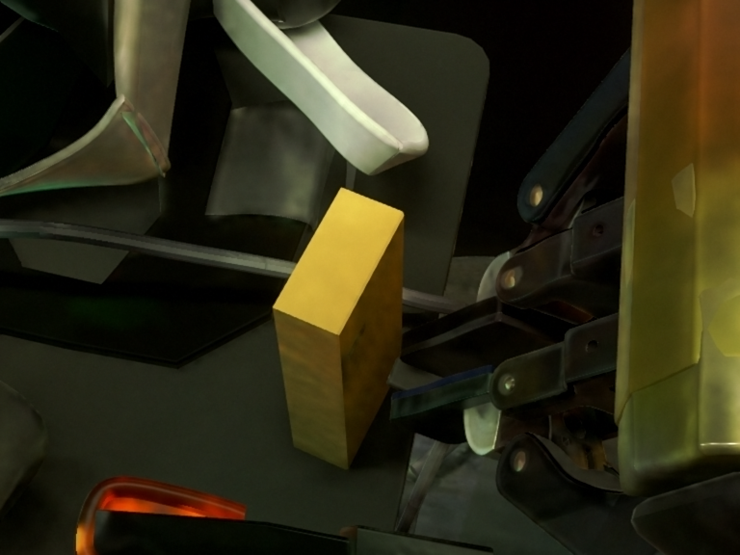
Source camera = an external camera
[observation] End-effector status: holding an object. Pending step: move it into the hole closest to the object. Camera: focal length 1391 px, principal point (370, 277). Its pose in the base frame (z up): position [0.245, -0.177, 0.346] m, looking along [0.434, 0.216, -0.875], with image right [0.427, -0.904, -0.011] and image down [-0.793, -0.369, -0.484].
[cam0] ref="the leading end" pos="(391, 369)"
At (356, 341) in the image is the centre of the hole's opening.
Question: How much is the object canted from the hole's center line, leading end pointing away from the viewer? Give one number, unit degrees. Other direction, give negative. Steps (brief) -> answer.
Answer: If it were straight, the object would be seen about 80° from end-on
It's seen about 99° from end-on
Its rear end leans 99 - 80 = 19° away from the viewer, so its leading end points toward the viewer
Answer: -19

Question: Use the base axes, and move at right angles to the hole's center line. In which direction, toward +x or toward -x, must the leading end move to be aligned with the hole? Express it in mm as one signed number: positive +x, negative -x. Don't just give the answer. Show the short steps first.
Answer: Move toward the bottom of the picture ≈ -3.1 mm, along [-0.92, 0.00, -0.40]
Move away from the viewer ≈ -8.3 mm, along [0.40, 0.00, -0.92]
x: -3.1 × -0.92 + -8.3 × 0.4 = -0.5 mm
Answer: -0.5

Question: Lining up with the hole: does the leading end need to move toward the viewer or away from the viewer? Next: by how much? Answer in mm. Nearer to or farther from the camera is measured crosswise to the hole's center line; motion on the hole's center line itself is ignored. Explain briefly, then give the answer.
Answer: Leading end at (391, 369), hole at (356, 341)
Gap along the axis ≈ 9.1 mm
Pushed straight in, it lands at (358, 355)
Its miss has a component of 7.0 px away from the viewer
Scale that way ≈ 0.84 px/mm
Offset = 7.0 / 0.84 = 8.3 mm
Answer: Toward, 8.3 mm

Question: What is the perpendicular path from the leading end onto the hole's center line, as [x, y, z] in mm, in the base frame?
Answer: [-0.4, 0.0, 8.8]

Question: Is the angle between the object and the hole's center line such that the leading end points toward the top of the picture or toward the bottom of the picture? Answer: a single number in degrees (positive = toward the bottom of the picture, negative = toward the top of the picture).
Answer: -2

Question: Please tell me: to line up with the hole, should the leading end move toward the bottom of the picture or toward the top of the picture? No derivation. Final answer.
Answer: Up

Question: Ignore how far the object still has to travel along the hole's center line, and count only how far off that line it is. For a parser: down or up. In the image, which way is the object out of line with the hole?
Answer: down

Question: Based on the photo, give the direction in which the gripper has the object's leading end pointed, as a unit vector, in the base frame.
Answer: [-0.09, 0.95, 0.31]

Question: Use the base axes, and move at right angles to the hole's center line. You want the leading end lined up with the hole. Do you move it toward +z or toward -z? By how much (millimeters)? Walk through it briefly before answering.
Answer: Move toward the bottom of the picture ≈ -3.1 mm, along [-0.92, 0.00, -0.40]
Move away from the viewer ≈ -8.3 mm, along [0.40, 0.00, -0.92]
z: -3.1 × -0.4 + -8.3 × -0.92 = 8.9 mm
Answer: +z, 8.9 mm
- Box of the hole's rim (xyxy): [348, 323, 365, 359]
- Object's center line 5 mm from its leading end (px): (410, 378)
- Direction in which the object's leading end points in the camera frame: [-0.90, -0.42, -0.11]
